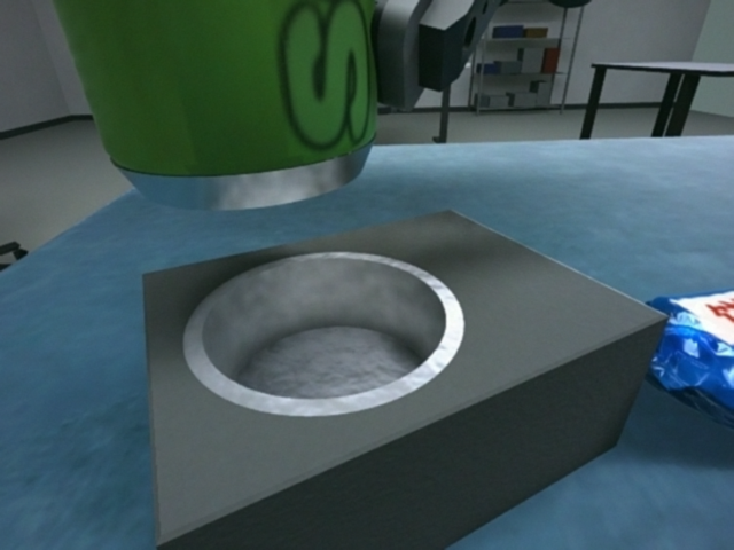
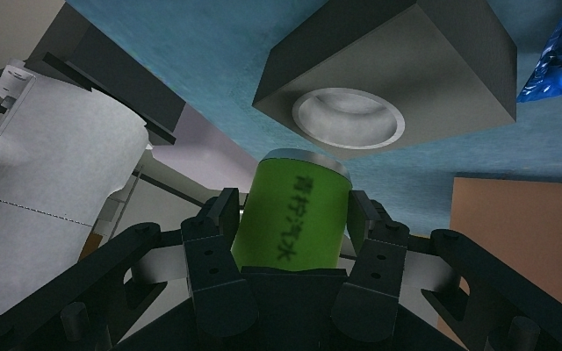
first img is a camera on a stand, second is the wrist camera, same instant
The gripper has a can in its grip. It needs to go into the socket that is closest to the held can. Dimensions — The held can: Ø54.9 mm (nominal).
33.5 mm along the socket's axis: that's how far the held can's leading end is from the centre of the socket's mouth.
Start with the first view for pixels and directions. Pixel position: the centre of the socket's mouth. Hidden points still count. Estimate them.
(326, 310)
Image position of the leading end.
(256, 170)
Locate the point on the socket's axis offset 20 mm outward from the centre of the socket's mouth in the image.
(321, 237)
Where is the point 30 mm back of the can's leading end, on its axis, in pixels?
(229, 12)
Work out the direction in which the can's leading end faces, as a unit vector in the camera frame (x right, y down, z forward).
[0.04, 0.86, 0.51]
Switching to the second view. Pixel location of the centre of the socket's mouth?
(345, 123)
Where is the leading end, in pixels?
(307, 166)
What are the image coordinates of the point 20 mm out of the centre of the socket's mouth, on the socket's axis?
(339, 152)
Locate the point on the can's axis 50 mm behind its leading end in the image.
(285, 253)
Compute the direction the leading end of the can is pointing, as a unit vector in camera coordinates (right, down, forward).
[0.26, -0.92, 0.28]
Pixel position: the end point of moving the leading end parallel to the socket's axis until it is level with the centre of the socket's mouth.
(319, 117)
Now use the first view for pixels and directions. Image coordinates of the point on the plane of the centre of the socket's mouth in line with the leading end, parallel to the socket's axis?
(275, 296)
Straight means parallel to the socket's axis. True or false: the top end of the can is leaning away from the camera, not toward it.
False
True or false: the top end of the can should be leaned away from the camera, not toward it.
True
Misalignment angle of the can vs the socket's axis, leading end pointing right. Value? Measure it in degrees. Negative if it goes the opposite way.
1
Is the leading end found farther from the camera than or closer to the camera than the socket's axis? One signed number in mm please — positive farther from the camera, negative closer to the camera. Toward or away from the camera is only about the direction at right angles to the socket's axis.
10
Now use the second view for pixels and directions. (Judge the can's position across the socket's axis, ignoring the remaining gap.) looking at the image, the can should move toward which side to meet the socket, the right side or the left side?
the right side
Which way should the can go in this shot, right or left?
It should go right.
